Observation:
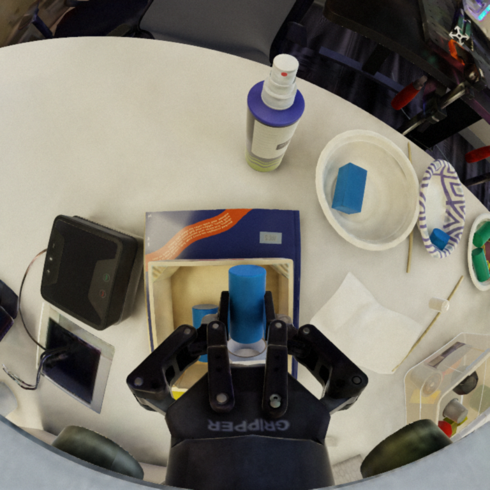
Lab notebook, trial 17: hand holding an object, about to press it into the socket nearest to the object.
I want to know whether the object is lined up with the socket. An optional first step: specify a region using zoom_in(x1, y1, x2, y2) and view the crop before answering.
zoom_in(160, 220, 320, 380)
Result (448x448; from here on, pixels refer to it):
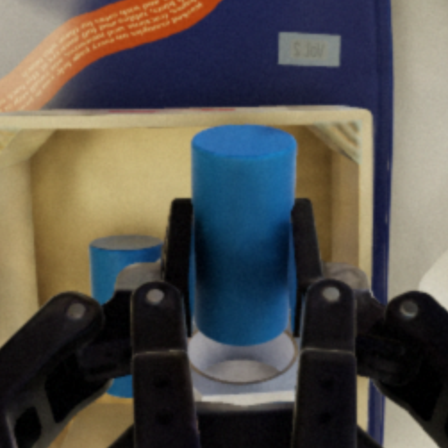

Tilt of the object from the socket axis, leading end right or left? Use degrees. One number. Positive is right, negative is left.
-1

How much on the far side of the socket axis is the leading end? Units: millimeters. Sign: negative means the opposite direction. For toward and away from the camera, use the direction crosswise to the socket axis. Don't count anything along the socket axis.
-3.5
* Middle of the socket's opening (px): (240, 349)
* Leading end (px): (241, 320)
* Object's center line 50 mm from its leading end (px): (243, 172)
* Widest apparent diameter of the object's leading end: 95 px
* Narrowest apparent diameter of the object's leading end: 52 px
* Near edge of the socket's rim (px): (240, 382)
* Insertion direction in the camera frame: [0.00, 0.97, 0.23]
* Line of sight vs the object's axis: 56°
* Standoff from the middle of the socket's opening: 13.9 mm
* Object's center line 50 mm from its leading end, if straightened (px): (241, 173)
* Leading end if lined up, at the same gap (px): (240, 314)
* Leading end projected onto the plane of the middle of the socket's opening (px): (241, 355)
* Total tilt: 1°
